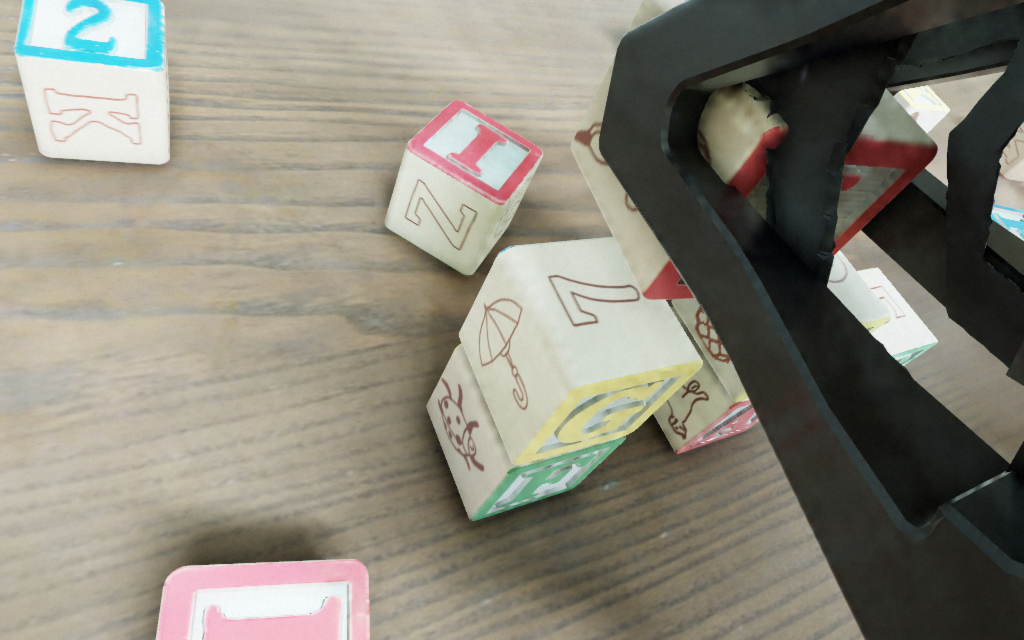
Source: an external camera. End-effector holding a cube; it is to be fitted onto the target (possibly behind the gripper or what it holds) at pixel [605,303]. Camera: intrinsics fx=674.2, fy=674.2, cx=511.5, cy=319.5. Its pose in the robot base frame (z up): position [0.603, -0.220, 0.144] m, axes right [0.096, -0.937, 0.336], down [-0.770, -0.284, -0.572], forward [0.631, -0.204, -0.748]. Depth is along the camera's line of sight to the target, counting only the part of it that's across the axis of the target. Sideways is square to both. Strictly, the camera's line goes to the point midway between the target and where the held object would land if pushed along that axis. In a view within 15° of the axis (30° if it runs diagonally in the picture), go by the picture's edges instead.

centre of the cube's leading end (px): (677, 223)
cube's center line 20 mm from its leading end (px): (753, 121)
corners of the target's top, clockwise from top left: (503, 244), (630, 233), (708, 361), (575, 391)
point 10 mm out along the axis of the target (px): (632, 268)
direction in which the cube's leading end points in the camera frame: [-0.33, 0.59, 0.74]
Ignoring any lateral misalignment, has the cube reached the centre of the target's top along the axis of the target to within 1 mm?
no
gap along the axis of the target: 0.021 m
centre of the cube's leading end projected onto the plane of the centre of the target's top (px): (616, 303)
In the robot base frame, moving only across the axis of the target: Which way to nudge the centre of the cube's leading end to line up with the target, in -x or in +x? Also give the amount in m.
-x, 0.001 m
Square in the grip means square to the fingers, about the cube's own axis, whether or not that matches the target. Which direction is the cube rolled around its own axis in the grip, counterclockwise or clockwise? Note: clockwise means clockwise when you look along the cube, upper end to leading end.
clockwise
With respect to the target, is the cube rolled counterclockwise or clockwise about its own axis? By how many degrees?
clockwise, 6°
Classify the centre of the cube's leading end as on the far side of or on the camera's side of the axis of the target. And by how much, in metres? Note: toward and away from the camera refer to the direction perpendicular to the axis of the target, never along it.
far side, 0.002 m
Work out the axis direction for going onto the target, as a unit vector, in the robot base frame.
[0.00, 0.00, -1.00]
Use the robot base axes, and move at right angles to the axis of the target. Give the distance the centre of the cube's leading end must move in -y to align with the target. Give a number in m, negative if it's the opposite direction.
-0.002
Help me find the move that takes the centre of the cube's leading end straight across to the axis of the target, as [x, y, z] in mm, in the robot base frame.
[-0.8, 2.1, 0.0]
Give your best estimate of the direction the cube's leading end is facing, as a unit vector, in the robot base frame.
[-0.02, -0.01, -1.00]
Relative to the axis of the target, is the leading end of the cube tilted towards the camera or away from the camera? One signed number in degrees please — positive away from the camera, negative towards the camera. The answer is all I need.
-1
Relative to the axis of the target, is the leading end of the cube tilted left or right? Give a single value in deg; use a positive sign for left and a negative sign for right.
-1
